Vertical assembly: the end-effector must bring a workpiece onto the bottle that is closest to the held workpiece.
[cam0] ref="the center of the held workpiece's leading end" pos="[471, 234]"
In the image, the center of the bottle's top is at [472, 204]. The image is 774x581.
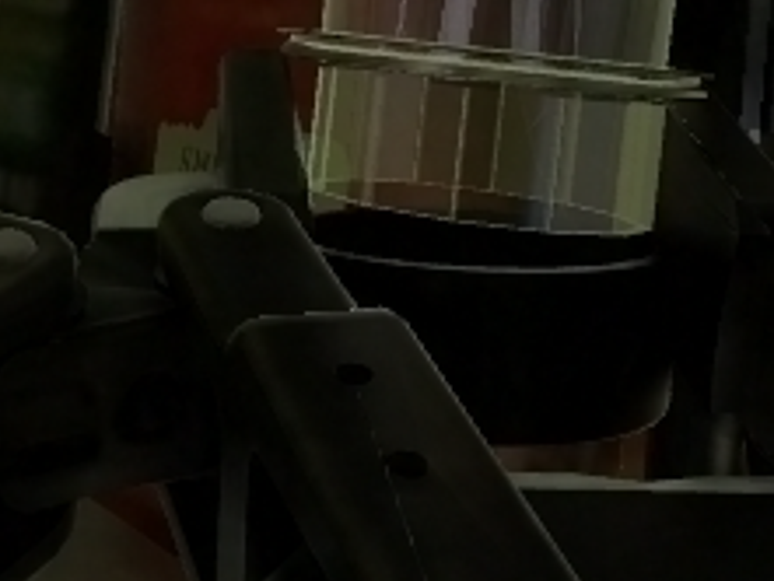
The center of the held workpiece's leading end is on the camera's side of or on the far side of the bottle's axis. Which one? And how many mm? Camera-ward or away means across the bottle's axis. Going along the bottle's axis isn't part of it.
Hard to tell from this view: somewhere between 9.0 mm to the camera's side and 6.0 mm to the far side. A closer look or another angle would help.

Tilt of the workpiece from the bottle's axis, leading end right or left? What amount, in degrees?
left, 5°

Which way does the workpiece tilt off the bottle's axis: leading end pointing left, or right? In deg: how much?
left, 5°

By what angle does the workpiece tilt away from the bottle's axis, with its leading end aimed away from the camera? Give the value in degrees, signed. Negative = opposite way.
-2
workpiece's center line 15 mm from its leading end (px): [467, 381]
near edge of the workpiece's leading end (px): [468, 270]
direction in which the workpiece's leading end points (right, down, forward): [0.03, -1.00, -0.01]
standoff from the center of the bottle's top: 3.0 mm
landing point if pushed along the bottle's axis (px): [474, 205]
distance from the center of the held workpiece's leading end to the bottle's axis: 0.5 mm
